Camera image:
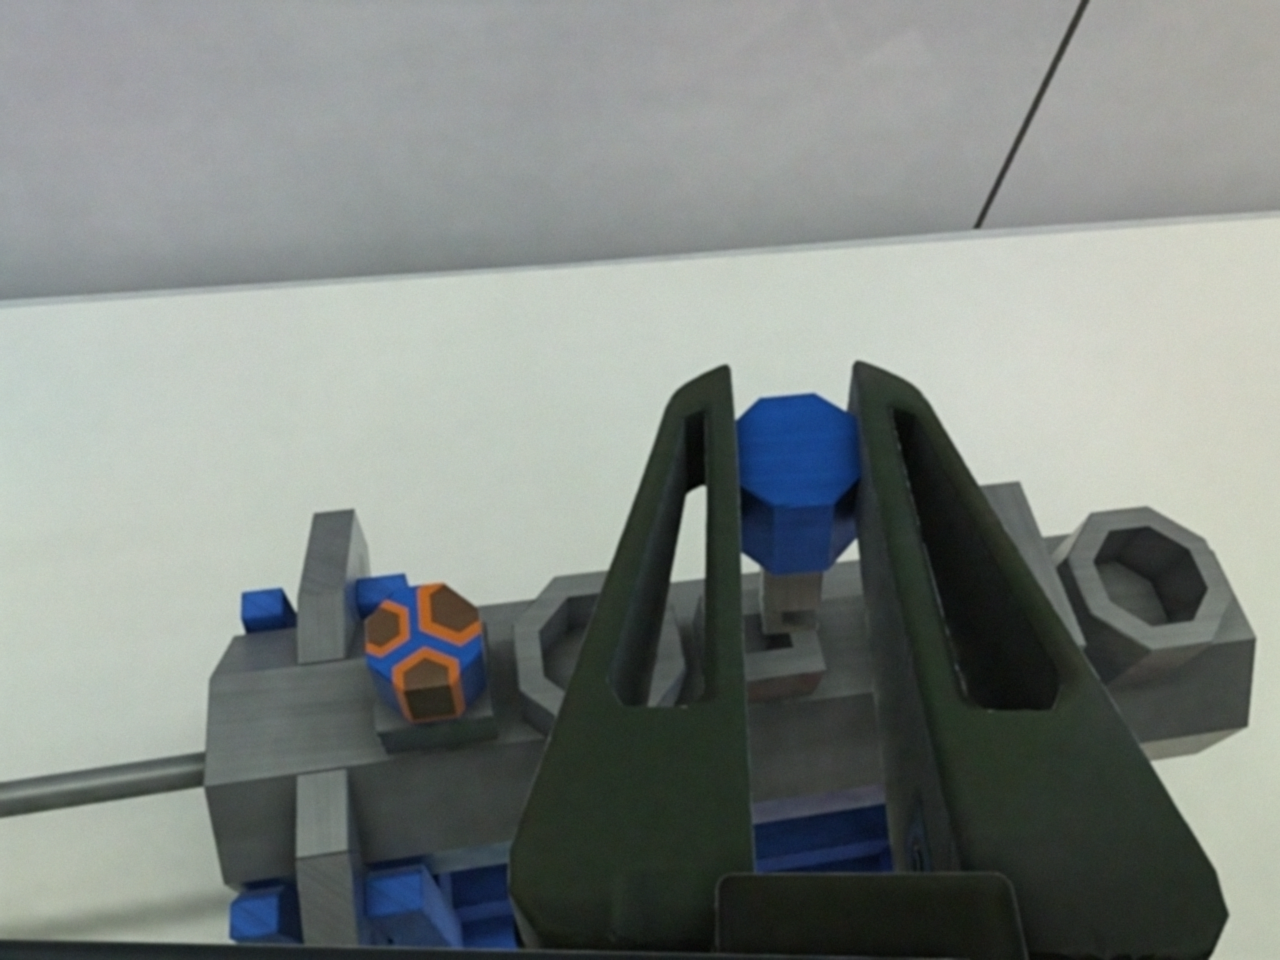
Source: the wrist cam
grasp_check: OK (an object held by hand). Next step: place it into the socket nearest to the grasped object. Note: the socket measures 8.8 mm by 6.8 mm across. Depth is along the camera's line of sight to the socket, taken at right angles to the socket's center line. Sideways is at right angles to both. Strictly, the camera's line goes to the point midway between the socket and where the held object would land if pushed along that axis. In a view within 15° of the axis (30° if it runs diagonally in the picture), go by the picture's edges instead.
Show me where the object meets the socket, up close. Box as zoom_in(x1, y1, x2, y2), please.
zoom_in(600, 440, 900, 740)
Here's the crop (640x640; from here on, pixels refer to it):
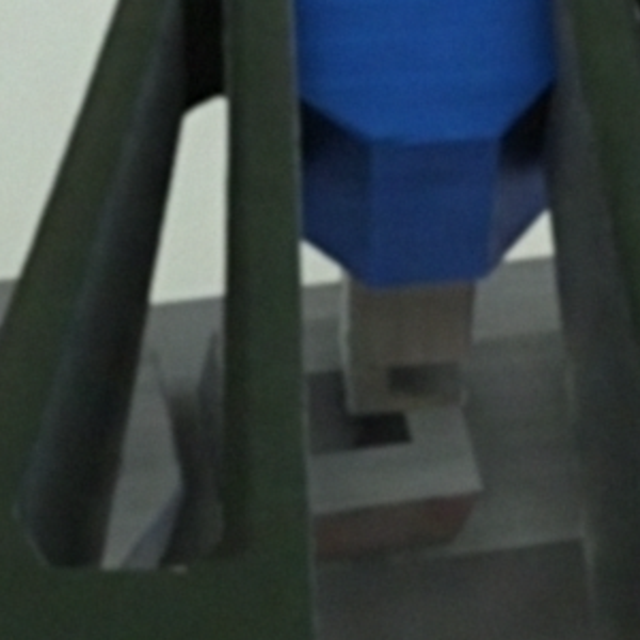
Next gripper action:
Swing the object's back end 10 degrees to the right, pivoting on its bottom. Turn it 7 degrees anticlockwise, as seen from its back end. Move the object 2.5 mm to the left and 2.3 mm away from the viewer. Then push it straight in.
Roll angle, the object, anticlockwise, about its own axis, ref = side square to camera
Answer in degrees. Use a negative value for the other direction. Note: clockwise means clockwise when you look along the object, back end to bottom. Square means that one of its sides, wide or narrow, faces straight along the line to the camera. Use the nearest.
9
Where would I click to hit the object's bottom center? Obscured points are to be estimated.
(401, 373)
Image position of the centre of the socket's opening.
(347, 409)
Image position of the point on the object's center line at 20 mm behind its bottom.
(407, 225)
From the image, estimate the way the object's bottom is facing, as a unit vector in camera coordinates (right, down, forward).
[0.10, 0.57, 0.82]
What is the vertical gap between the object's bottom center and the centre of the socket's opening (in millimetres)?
14.3
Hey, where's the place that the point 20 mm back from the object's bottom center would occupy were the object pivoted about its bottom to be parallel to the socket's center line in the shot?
(462, 245)
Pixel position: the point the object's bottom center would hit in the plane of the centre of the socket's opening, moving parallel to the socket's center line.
(366, 448)
